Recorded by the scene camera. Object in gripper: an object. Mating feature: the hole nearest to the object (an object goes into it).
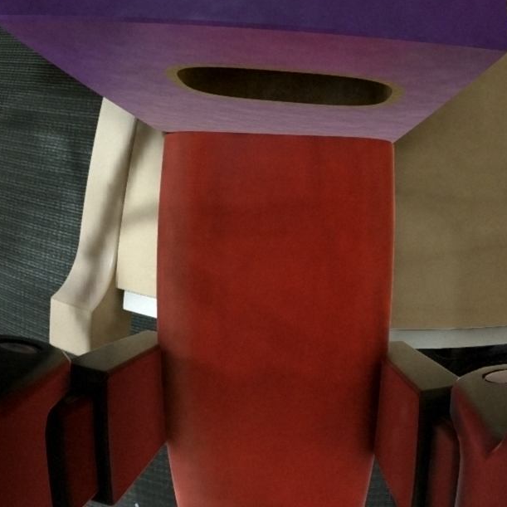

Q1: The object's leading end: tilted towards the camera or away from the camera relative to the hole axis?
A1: Away
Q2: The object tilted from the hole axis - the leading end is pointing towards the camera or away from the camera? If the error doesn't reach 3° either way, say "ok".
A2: ok
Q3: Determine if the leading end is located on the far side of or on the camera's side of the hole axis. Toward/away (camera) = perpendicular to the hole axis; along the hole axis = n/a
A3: Camera's side
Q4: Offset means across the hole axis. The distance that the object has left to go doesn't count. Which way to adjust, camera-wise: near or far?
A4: Far.
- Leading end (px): (278, 143)
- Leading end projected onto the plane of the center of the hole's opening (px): (284, 82)
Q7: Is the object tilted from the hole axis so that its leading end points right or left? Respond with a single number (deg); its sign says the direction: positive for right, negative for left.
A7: -3
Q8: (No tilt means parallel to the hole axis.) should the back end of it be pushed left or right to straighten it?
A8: left
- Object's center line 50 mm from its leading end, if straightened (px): (256, 398)
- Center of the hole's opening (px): (283, 88)
